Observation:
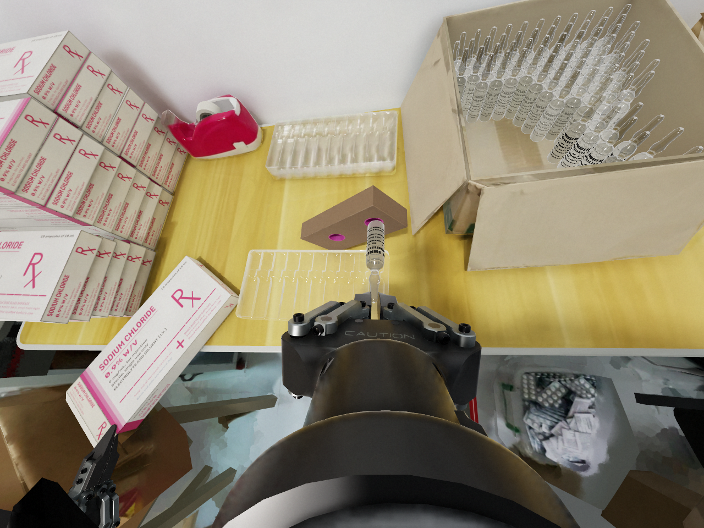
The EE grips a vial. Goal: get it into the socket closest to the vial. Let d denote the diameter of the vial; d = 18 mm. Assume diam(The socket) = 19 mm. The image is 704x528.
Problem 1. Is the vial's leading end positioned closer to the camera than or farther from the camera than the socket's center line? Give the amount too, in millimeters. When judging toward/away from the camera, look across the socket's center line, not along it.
Can't tell exactly from this view: probably between 5.0 mm closer and 5.0 mm farther. I'd look again from closer, or from another side.
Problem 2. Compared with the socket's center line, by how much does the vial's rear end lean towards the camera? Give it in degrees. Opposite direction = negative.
17.9
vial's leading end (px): (376, 225)
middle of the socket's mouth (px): (373, 222)
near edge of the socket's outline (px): (373, 218)
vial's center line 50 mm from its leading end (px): (375, 262)
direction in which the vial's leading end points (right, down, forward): [0.08, -0.80, 0.60]
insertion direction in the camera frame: [0.04, -0.94, 0.33]
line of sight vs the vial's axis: 44.5 deg
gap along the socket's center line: 4.9 mm
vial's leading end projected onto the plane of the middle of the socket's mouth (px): (376, 221)
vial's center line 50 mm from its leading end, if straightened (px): (375, 269)
